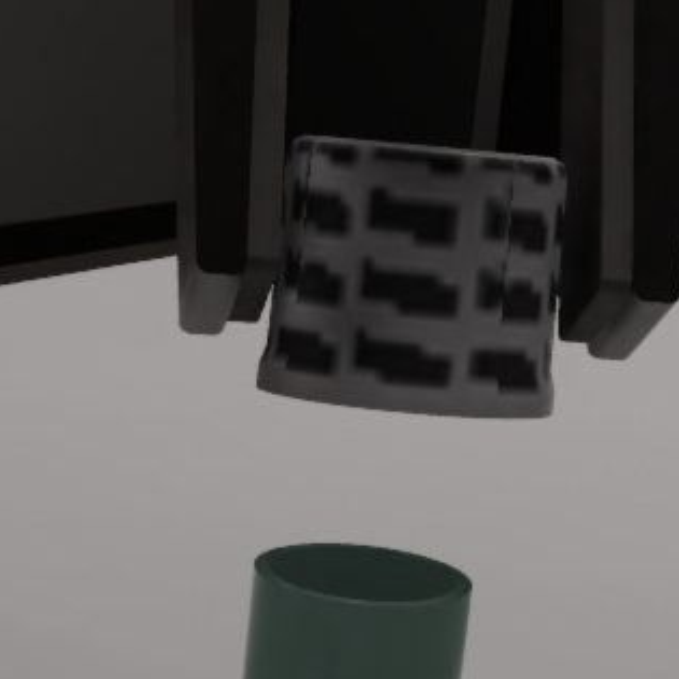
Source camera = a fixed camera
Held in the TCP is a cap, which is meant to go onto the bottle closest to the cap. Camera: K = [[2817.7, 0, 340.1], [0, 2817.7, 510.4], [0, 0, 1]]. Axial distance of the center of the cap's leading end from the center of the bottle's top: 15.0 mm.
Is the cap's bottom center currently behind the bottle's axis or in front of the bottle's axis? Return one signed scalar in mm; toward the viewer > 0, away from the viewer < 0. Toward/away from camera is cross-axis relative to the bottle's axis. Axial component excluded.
-6.6
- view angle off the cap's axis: 85.2°
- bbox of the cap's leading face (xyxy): [257, 381, 552, 419]
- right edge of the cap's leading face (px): (552,413)

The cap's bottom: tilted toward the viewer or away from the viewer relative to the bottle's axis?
toward

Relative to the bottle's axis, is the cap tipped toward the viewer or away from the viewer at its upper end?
away
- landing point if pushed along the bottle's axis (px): (387,556)
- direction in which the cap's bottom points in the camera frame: [-0.09, 0.99, 0.13]
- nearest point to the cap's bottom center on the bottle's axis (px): (379,412)
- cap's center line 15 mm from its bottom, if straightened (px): (421,238)
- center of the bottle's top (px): (363,573)
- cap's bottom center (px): (404,399)
